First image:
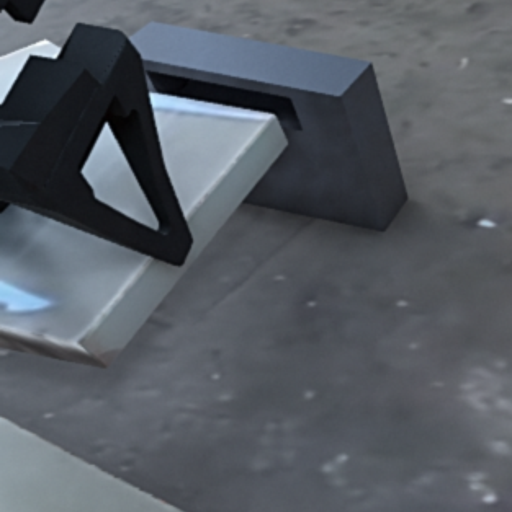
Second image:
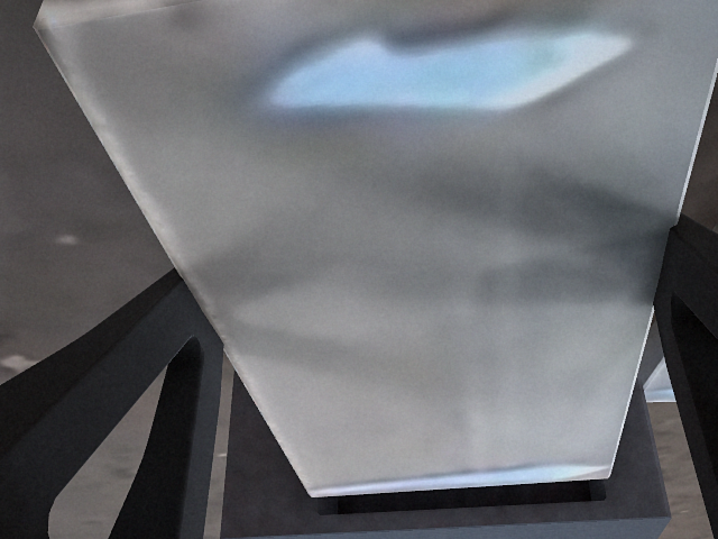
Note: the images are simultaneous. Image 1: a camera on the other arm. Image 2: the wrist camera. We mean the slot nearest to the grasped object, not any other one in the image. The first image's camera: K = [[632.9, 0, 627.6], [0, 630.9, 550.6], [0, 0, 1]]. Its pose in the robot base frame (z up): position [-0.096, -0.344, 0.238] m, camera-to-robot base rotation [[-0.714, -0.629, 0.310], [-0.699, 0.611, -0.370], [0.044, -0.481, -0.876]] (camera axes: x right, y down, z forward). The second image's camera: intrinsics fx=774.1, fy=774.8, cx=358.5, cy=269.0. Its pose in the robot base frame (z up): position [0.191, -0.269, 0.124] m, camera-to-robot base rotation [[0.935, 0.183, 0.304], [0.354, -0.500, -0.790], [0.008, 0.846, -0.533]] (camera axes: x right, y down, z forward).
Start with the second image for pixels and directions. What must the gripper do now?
Tilt the grasped object's back end 4° toward the viewer, pivoting on its leading end. Move the grasped object 0.5 mm toward the viewer. Then slide it straight in.
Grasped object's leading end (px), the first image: (211, 115)
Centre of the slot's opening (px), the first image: (224, 100)
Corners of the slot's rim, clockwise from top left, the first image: (144, 69), (290, 97), (303, 131), (163, 103)
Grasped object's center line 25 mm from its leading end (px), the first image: (184, 145)
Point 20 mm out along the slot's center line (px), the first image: (202, 121)
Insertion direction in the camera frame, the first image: [0.25, -0.84, 0.48]
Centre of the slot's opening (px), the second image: (456, 479)
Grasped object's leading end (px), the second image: (452, 463)
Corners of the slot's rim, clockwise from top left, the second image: (318, 461), (597, 444), (607, 500), (317, 515)
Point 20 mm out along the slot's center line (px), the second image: (451, 456)
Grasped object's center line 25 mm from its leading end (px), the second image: (445, 424)
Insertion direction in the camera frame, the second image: [0.16, 0.52, 0.84]
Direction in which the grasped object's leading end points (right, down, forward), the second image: [0.17, 0.58, 0.80]
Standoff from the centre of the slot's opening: 13.2 mm
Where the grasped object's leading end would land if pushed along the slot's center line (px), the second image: (455, 478)
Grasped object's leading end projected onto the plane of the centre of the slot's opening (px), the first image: (225, 102)
